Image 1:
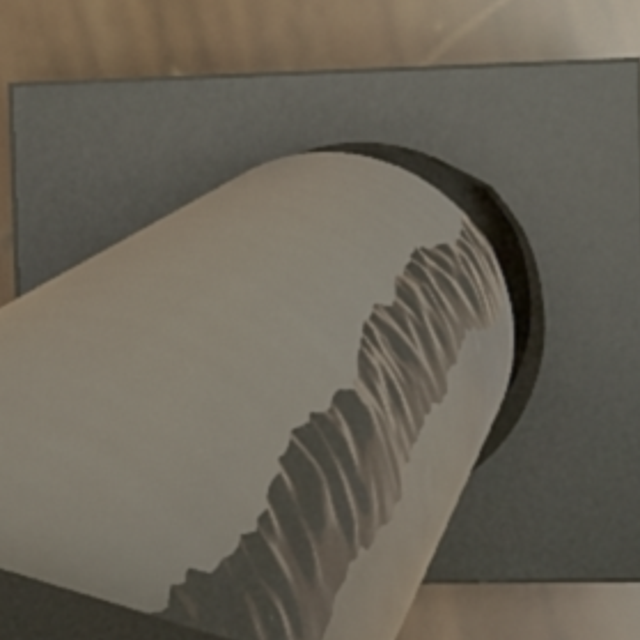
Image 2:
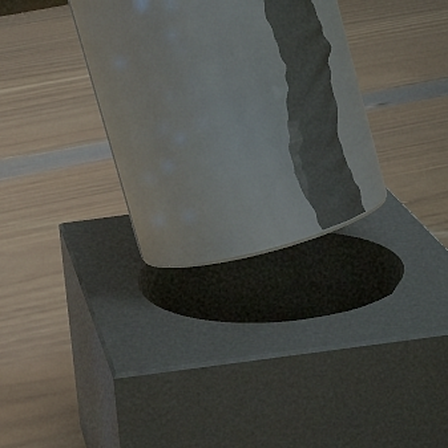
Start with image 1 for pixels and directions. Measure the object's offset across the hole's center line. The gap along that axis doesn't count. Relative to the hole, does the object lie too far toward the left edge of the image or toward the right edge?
It lies too far toward the left edge.

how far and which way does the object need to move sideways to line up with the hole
3.1 mm right

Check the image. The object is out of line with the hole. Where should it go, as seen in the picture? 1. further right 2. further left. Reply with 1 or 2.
1

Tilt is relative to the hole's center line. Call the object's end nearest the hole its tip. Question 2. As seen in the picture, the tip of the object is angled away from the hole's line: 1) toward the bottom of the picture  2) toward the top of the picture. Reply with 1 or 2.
2

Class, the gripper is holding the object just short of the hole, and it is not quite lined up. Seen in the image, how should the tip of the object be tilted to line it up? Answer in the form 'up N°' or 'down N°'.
down 10°

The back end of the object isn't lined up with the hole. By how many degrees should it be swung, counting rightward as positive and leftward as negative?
+9°
